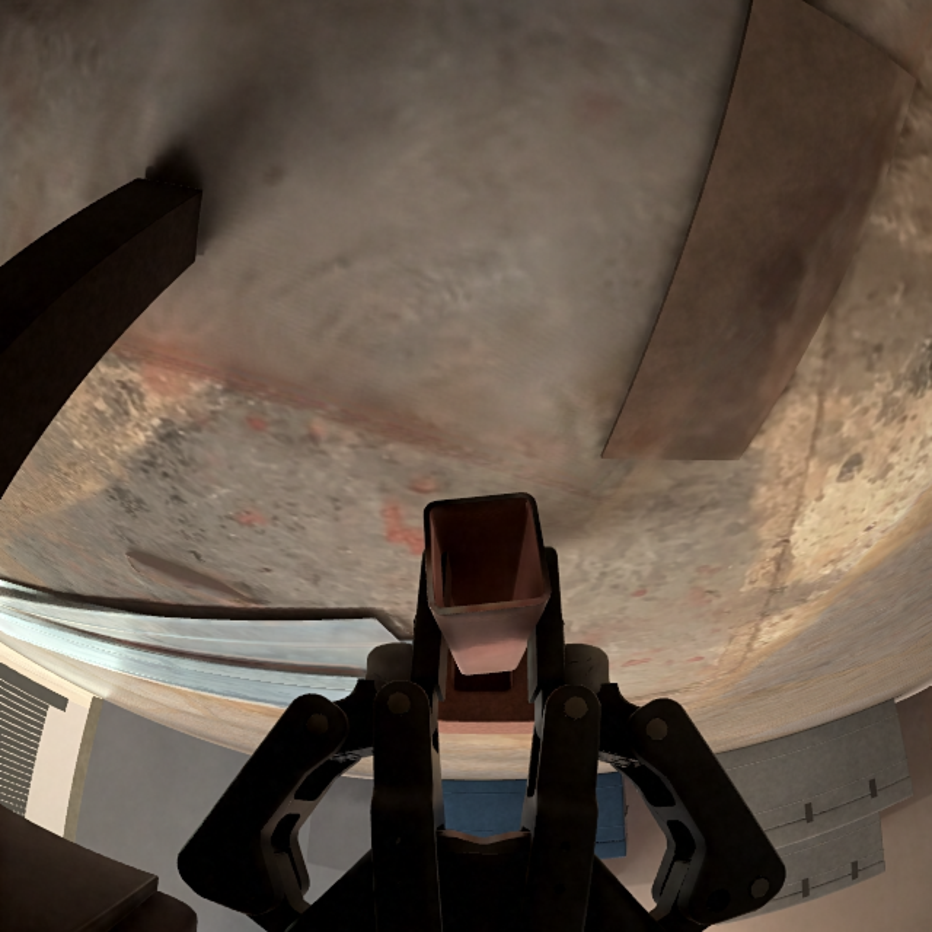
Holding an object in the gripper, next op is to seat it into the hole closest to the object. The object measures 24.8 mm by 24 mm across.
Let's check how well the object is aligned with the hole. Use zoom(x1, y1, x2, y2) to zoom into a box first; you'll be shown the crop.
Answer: zoom(340, 480, 570, 710)
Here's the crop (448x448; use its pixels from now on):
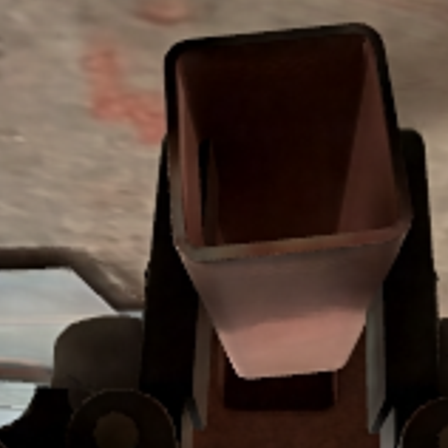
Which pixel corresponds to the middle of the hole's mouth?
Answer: (277, 353)
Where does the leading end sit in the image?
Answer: (286, 318)
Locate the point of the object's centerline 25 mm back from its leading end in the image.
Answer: (286, 295)
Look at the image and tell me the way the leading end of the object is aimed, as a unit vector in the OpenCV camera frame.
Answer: [0.04, 0.53, 0.85]
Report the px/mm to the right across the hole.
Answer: 4.4
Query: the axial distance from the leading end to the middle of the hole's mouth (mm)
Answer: 17.7
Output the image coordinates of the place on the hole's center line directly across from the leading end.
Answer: (275, 329)
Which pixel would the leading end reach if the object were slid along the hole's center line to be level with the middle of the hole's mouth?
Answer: (287, 343)
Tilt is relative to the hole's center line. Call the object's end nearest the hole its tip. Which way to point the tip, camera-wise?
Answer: Toward the camera.
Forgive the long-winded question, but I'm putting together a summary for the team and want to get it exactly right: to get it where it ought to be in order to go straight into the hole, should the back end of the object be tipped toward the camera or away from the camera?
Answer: Away
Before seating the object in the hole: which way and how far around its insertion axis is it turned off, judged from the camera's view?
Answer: counterclockwise 6°
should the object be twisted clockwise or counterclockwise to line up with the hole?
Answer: clockwise
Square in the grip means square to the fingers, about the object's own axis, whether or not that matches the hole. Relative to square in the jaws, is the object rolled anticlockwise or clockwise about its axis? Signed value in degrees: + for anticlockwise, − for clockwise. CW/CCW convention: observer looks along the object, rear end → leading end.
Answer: 7
